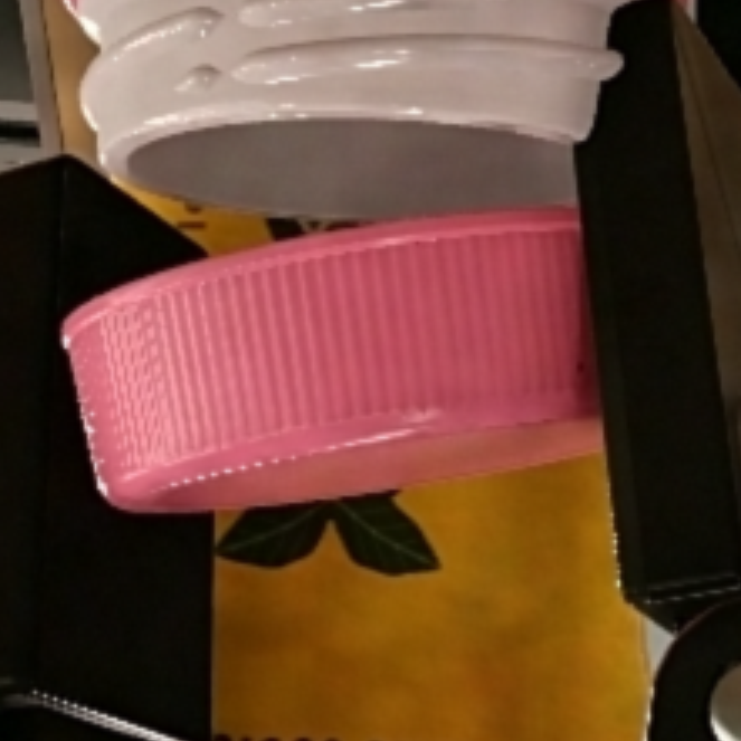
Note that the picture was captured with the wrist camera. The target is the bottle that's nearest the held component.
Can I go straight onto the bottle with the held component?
No. Swing the held component's back end 10.5 deg left, pivoting on its leading end. Move the held component 4.7 mm toward the camera. Then guide it straight on.

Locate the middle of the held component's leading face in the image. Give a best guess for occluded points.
(371, 287)

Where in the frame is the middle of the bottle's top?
(366, 175)

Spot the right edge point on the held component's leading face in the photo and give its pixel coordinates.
(681, 240)

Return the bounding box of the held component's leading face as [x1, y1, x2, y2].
[63, 205, 684, 352]

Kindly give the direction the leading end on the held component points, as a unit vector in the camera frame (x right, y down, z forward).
[-0.14, -0.97, 0.22]

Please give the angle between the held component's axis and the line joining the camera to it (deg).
80.0

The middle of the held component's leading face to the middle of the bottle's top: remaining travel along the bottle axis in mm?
6.5 mm

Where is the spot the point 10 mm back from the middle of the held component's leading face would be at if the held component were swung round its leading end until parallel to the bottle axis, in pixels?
(367, 439)

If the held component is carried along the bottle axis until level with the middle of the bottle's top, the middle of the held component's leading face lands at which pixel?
(374, 190)
